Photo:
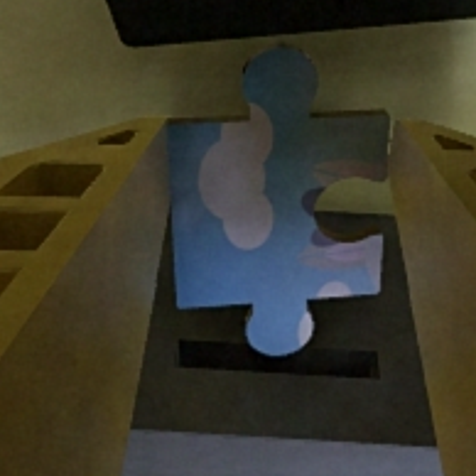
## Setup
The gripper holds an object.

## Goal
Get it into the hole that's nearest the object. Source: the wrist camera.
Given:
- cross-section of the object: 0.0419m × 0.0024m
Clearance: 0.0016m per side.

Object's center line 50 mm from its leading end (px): [279, 143]
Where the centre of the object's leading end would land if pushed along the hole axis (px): [277, 361]
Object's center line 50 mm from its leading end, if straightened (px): [295, 190]

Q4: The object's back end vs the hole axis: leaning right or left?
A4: Left

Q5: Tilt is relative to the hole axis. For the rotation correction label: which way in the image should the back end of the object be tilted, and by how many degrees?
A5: Right, 4.5°

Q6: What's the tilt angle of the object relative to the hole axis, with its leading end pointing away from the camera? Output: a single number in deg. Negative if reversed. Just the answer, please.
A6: -13.5

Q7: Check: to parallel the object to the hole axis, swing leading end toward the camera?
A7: No
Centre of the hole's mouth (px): [277, 359]

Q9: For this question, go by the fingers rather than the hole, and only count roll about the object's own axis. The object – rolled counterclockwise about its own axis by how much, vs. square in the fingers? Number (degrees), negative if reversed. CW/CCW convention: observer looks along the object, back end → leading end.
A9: 5.4

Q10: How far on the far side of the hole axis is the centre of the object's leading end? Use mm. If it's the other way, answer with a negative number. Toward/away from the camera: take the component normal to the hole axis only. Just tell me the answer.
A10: 0

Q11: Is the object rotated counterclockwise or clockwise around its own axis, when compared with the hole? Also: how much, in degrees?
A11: Counterclockwise, 6.5°

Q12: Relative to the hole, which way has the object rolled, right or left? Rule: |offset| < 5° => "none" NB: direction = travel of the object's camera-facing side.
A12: Right
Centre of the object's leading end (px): [279, 349]
